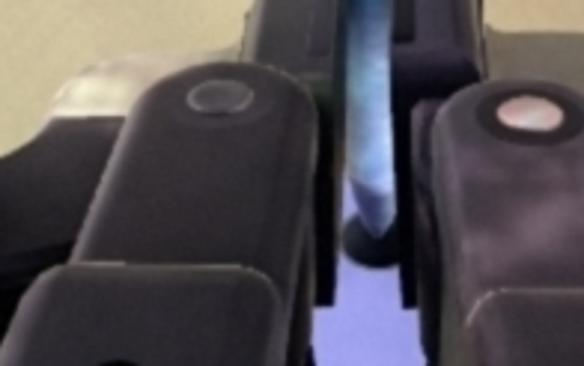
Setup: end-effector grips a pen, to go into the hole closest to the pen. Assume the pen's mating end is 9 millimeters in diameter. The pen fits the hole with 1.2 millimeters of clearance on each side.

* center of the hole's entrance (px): x=379, y=238
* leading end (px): x=377, y=236
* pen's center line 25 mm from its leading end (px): x=377, y=171
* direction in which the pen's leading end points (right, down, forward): [-0.02, 0.42, 0.91]
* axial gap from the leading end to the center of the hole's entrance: 1.1 mm
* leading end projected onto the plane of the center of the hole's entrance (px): x=377, y=241
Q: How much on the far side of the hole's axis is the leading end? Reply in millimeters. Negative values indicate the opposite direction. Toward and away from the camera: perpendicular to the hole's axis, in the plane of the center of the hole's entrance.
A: -0.5
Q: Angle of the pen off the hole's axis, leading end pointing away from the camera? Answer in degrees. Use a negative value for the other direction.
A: +19
